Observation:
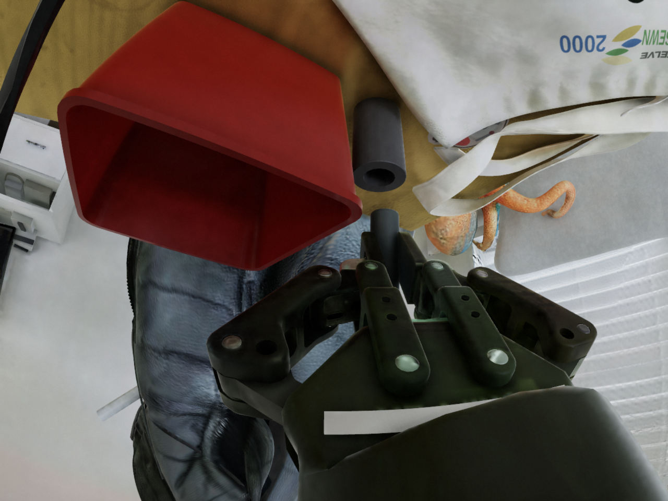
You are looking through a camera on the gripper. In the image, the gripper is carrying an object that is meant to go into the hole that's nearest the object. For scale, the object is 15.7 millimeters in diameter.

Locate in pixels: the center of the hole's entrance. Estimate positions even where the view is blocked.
(379, 177)
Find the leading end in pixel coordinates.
(384, 212)
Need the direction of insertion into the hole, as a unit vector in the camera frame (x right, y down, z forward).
[0.05, -0.93, 0.37]
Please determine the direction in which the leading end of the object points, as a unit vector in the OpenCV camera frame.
[0.04, -0.97, 0.24]
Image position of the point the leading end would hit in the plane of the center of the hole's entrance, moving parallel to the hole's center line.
(383, 177)
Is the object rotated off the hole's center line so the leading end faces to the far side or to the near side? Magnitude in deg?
8° to the near side
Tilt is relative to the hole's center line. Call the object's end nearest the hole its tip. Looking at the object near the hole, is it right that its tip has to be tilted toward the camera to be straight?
No
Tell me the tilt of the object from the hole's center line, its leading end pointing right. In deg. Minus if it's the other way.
1
